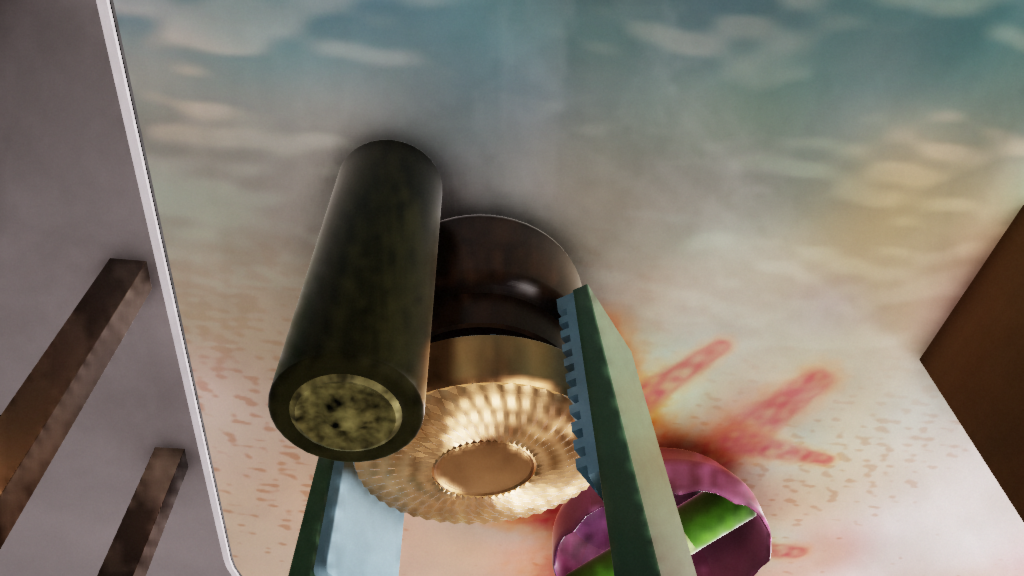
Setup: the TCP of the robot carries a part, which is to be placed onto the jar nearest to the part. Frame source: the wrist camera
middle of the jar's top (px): [480, 400]
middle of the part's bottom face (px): [481, 415]
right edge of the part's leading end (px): [602, 409]
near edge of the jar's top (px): [480, 321]
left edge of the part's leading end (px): [356, 421]
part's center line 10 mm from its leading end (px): [483, 454]
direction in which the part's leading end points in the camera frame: [-0.08, -0.70, 0.71]
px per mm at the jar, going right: 4.4
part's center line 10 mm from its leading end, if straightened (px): [481, 450]
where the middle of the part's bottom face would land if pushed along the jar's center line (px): [481, 400]
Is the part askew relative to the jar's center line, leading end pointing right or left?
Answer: left
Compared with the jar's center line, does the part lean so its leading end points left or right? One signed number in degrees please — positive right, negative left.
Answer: -3
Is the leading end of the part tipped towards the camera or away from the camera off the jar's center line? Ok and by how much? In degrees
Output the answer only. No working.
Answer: towards, 8 degrees
